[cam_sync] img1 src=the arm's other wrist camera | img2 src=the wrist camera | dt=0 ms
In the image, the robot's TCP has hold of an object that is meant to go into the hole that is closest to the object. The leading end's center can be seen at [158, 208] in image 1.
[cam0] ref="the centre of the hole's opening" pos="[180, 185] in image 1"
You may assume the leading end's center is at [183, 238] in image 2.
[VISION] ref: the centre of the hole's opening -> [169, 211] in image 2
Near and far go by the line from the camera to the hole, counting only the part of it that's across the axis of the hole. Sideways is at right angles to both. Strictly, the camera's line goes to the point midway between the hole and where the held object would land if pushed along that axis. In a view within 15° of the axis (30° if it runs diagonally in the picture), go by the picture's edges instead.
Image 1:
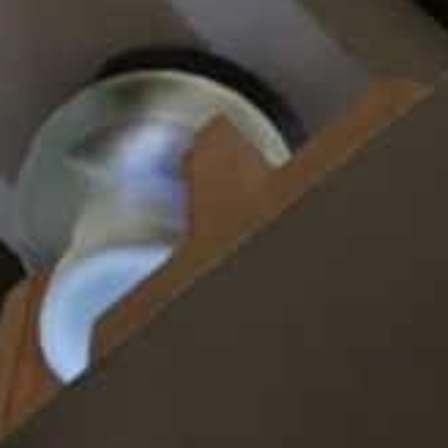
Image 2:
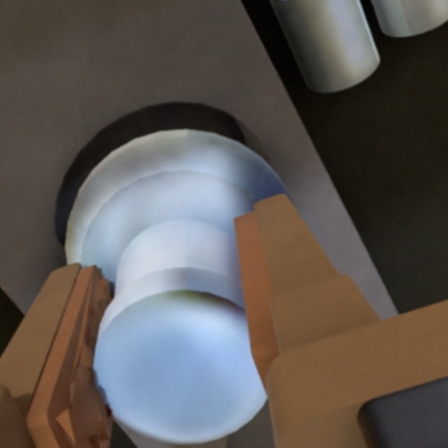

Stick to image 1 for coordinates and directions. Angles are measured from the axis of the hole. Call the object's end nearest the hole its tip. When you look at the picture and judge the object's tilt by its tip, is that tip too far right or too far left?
The tip is too far left.

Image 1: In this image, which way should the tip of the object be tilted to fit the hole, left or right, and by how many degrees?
Right, 12 degrees

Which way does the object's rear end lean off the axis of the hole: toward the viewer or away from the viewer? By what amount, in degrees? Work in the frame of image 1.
toward, 14°
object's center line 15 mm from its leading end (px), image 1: [150, 258]
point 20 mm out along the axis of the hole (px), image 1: [119, 253]
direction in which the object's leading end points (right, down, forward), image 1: [0.12, -0.35, 0.93]
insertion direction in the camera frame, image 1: [0.41, -0.39, 0.82]
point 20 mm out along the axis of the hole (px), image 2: [212, 275]
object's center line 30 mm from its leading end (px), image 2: [183, 354]
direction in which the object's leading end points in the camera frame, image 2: [0.02, -0.34, 0.94]
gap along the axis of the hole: 8.3 mm
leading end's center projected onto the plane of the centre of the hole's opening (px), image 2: [166, 214]
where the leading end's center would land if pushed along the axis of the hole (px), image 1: [182, 181]

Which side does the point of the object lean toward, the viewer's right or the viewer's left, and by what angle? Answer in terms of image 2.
The viewer's right, 14°

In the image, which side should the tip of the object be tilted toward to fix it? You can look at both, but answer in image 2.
Left
